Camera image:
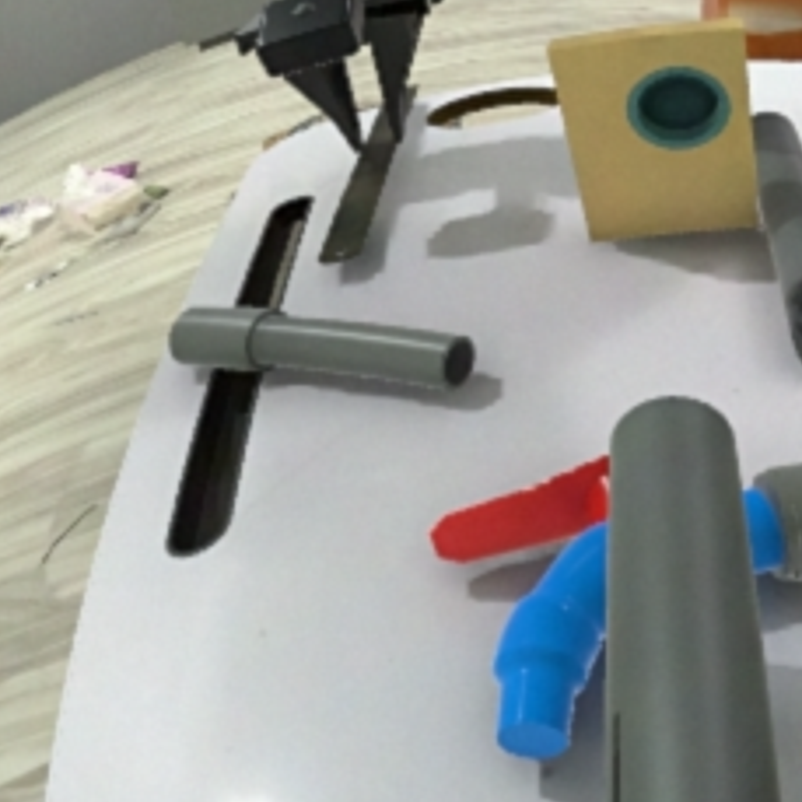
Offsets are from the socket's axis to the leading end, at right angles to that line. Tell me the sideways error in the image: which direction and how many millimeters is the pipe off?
Left, 4.6 mm
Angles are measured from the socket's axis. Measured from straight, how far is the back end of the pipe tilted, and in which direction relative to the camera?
5.0°, toward the camera
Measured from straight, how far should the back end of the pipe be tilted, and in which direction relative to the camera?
5.0°, away from the camera
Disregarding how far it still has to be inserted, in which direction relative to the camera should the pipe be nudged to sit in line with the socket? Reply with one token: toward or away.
toward
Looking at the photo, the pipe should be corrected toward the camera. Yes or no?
Yes
